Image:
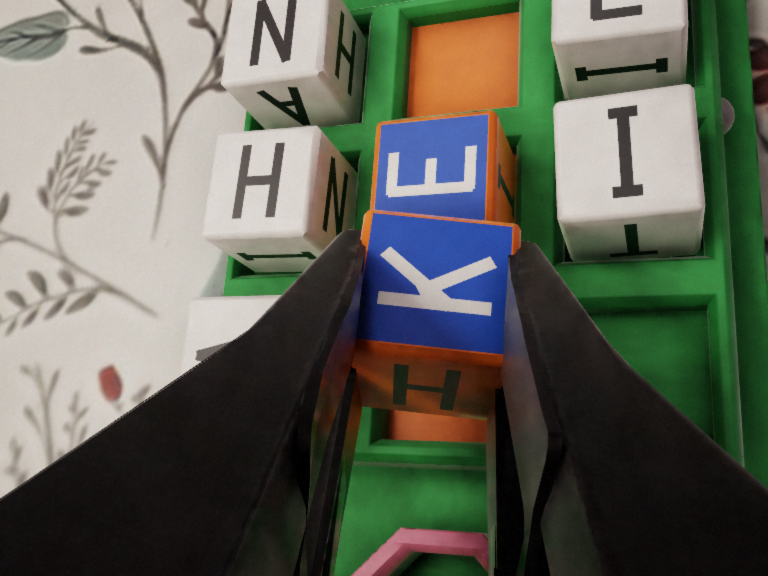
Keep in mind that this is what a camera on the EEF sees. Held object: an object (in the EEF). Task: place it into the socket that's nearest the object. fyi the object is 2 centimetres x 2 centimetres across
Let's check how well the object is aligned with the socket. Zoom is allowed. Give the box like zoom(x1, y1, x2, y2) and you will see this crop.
zoom(230, 180, 620, 570)
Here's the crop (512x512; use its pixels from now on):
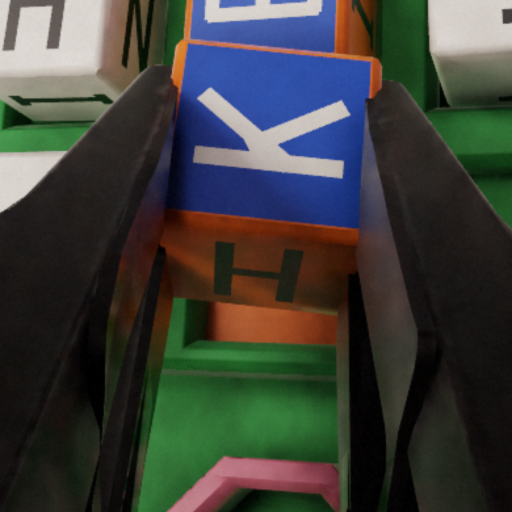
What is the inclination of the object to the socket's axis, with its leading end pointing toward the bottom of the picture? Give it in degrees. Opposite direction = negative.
+11
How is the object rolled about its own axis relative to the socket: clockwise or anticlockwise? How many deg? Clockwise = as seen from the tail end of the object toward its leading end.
Clockwise, 1 deg
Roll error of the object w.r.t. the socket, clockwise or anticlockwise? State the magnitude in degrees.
Clockwise, 1 deg
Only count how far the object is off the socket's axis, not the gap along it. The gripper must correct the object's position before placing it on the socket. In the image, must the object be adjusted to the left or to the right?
To the left
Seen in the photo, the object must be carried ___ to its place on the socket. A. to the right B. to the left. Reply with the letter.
B
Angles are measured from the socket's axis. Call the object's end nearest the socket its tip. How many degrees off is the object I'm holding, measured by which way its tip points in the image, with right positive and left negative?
-19°
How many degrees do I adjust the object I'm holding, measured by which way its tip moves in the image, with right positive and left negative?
19°
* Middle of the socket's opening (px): (280, 252)
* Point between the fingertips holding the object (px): (269, 128)
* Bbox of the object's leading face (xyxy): [156, 132, 356, 320]
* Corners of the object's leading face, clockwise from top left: (180, 132), (356, 151), (347, 320), (156, 298)
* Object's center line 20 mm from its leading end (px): (271, 131)
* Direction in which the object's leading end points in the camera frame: [0.00, 0.48, 0.88]
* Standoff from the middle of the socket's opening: 16.6 mm
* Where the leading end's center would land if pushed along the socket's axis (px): (296, 251)
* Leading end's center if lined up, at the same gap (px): (242, 223)
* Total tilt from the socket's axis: 22 deg
